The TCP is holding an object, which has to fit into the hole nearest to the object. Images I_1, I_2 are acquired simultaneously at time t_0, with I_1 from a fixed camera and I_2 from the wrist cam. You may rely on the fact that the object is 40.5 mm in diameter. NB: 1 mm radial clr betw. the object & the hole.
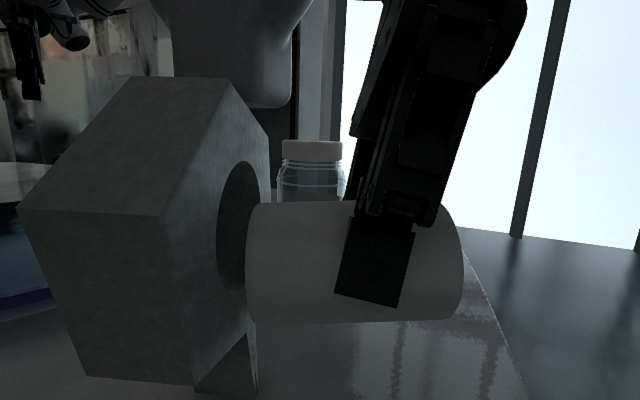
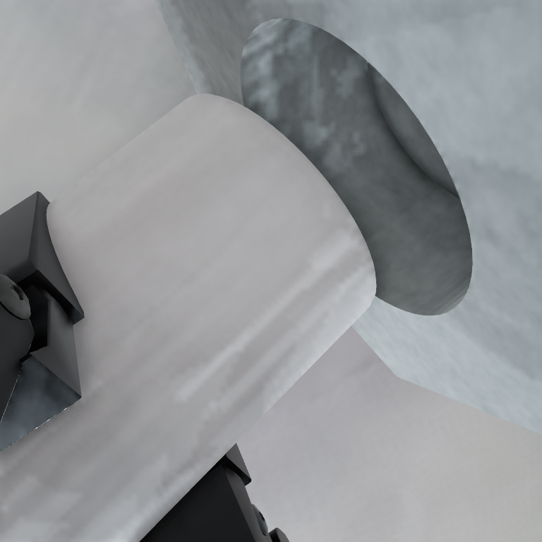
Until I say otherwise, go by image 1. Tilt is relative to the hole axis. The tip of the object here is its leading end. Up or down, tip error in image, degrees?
Down 5°

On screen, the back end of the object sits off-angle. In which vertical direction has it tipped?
Up

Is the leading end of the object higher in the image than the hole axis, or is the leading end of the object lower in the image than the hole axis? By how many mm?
lower, 11.6 mm

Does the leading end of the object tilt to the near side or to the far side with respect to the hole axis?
near side

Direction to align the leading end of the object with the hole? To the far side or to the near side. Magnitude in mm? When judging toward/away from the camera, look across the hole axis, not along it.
near side, 6.4 mm

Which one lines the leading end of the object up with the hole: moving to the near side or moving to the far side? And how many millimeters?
near side, 6.4 mm

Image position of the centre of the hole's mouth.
(243, 225)

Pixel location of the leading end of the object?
(257, 261)

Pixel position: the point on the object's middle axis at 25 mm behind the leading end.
(330, 259)

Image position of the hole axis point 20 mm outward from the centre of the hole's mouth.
(303, 229)

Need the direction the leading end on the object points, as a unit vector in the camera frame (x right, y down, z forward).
[-1.00, 0.03, -0.02]

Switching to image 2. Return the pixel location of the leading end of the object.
(277, 207)

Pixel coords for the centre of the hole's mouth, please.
(338, 183)

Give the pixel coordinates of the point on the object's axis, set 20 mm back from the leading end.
(178, 295)

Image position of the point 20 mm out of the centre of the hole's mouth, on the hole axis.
(214, 272)

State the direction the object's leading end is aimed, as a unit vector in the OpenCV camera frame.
[0.71, -0.66, 0.25]

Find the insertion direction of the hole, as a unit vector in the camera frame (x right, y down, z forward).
[0.78, -0.57, 0.23]

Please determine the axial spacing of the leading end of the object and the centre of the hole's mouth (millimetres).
4.4 mm

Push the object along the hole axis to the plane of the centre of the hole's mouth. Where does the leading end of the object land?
(300, 191)

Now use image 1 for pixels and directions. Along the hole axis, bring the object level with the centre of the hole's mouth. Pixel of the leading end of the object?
(245, 261)
